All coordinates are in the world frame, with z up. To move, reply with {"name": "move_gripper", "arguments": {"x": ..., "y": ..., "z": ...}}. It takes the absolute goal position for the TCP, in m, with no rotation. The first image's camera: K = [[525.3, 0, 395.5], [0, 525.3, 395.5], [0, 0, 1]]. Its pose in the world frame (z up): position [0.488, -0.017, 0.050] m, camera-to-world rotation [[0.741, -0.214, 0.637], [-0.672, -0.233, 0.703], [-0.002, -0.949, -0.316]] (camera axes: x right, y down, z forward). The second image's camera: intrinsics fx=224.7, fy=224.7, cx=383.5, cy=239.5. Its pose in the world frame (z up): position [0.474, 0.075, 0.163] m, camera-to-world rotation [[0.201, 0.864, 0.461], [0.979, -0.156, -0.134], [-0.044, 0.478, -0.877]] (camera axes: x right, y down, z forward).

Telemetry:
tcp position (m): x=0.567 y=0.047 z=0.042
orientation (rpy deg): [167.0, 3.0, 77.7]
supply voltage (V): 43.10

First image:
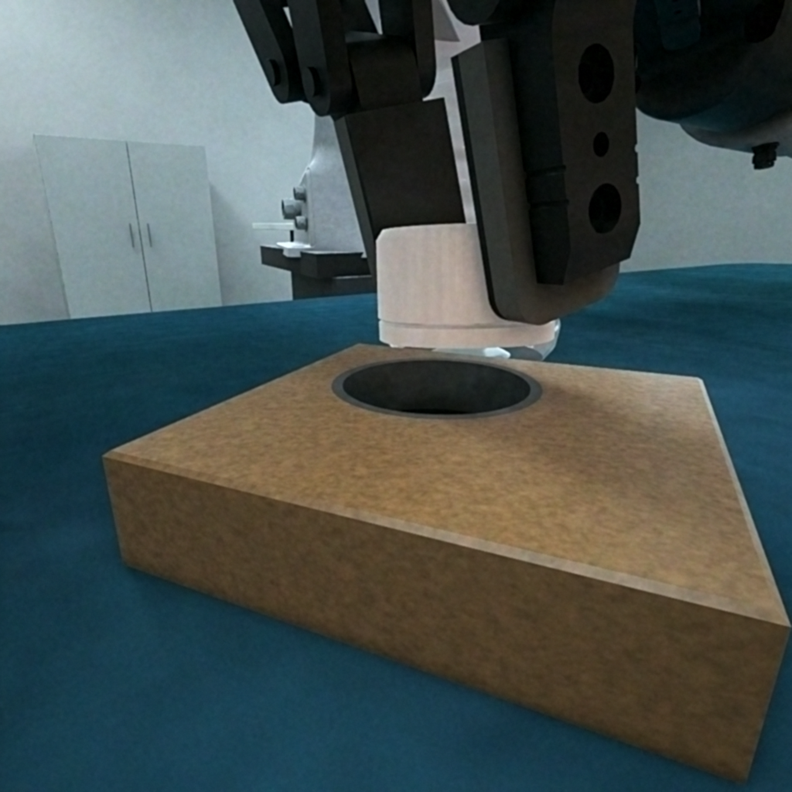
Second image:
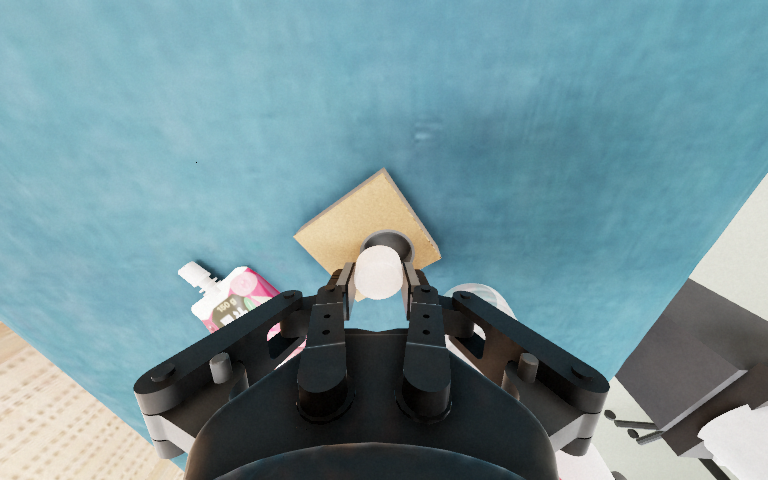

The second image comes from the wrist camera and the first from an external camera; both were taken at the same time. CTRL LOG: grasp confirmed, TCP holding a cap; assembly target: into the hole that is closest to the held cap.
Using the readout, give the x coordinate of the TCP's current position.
0.567

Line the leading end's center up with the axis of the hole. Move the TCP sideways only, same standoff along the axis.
{"name": "move_gripper", "arguments": {"x": 0.566, "y": 0.053, "z": 0.042}}
